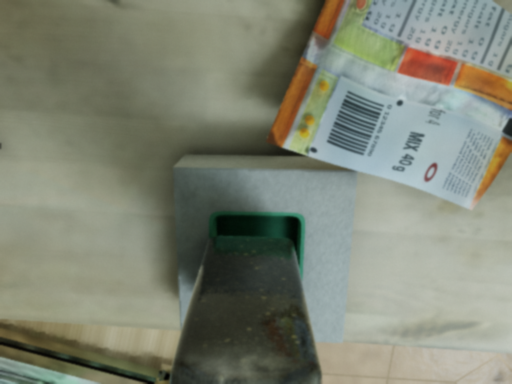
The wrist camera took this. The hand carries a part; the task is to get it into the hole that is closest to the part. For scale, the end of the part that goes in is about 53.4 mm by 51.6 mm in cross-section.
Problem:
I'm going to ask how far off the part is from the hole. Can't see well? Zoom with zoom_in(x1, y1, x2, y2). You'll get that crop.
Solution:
zoom_in(120, 144, 360, 384)
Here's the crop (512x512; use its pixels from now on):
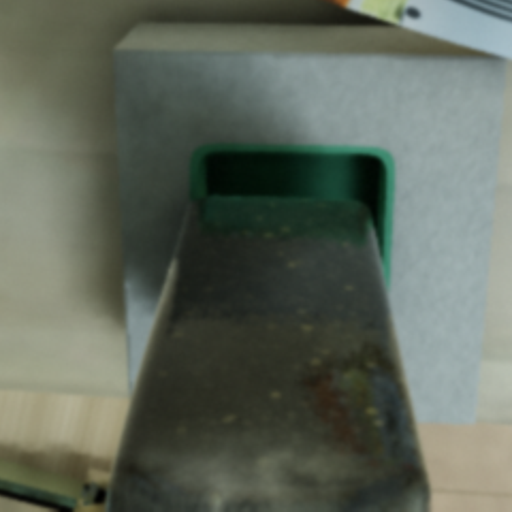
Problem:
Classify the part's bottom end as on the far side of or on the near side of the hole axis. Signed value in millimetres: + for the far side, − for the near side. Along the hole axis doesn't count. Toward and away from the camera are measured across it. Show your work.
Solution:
Leading end at [277, 275], hole at [291, 236]
Gap along the axis ≈ 0.8 mm
Pushed straight in, it lands at [277, 273]
Its miss has a component of 37.7 px to the far side
Scale that way ≈ 3.09 px/mm
Offset = 37.7 / 3.09 = 12.2 mm
=> 12.2
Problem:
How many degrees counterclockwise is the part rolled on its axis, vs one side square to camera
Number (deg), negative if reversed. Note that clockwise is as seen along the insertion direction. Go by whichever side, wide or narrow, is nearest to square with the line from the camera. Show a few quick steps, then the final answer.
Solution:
Across its leading end, its midline runs from [188, 272] to [365, 277]
Square to the camera, that would run from [188, 271] to [365, 278]
So it's rolled about 0°
=> 0
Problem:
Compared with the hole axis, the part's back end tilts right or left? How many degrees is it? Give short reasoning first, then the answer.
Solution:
Leading end at [277, 275]
50 mm back along its center line: [273, 374]
If it were straight, that would be at [270, 374]
The difference has a component of 3.2 px right
At about 4.19 px/mm, that's 3.2 / 4.19 = 0.8 mm
Its back end leans asin(0.8 / 50) = 1° that way, so its leading end points left
=> 1° right
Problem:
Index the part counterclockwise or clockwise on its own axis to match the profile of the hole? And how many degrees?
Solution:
1° counterclockwise
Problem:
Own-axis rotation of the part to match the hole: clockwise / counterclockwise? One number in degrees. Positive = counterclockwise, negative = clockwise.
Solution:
1
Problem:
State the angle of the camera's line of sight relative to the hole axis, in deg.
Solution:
25
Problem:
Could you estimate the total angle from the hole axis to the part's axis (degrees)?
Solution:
1
